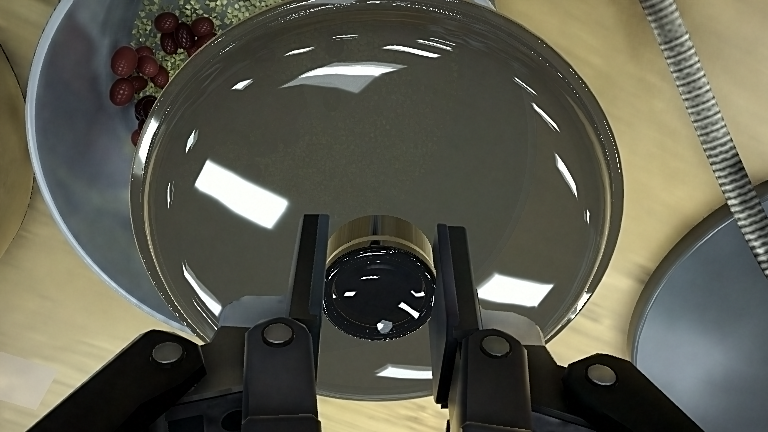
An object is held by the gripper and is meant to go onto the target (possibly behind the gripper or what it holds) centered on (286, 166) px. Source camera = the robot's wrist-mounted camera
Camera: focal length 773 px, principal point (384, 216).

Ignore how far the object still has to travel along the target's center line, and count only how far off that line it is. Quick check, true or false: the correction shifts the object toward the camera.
True

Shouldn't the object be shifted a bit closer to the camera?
Yes

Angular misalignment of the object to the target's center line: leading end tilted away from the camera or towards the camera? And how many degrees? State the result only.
Towards, 1.0°

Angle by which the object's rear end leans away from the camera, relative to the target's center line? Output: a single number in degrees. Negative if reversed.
1.0

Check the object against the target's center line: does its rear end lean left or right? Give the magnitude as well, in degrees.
Left, 0.6°

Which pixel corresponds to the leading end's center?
(377, 224)

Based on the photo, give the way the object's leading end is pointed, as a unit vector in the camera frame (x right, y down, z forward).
[-0.01, -0.55, 0.83]

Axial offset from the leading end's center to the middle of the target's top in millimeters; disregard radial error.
4.6 mm

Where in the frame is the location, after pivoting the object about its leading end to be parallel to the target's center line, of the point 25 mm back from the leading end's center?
(380, 285)

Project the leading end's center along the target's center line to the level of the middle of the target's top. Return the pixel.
(377, 215)

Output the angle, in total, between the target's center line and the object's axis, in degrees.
1.2°
